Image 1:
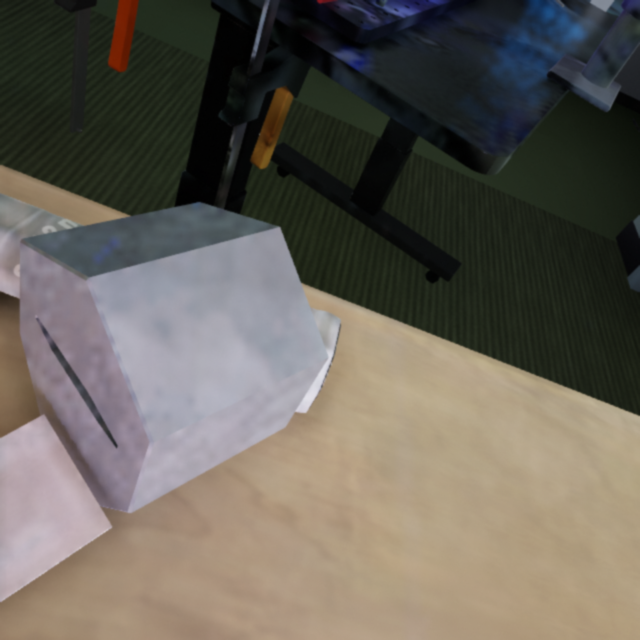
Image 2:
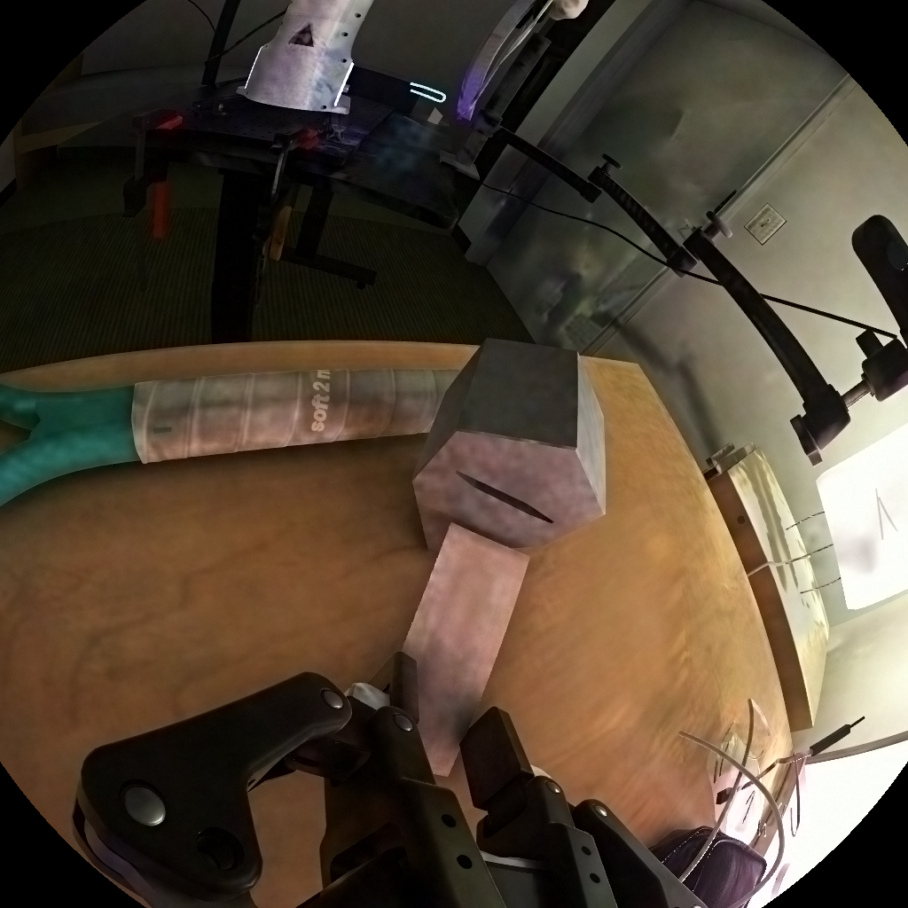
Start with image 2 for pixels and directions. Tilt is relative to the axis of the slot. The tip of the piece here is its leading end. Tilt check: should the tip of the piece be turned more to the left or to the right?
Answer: left

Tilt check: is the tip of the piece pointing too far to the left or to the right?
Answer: right

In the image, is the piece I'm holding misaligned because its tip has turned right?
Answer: Yes

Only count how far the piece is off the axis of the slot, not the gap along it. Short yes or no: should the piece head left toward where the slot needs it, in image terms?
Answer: No

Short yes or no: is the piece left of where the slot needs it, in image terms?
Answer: Yes

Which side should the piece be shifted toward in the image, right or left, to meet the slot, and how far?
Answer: Right, 2 mm

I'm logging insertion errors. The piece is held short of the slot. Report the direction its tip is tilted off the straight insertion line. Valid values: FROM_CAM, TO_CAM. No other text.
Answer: TO_CAM

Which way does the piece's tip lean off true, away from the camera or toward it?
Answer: Toward

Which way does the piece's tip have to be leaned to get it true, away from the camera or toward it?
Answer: Away

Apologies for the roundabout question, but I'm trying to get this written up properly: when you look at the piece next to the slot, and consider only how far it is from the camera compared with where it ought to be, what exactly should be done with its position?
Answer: Move it closer to the camera
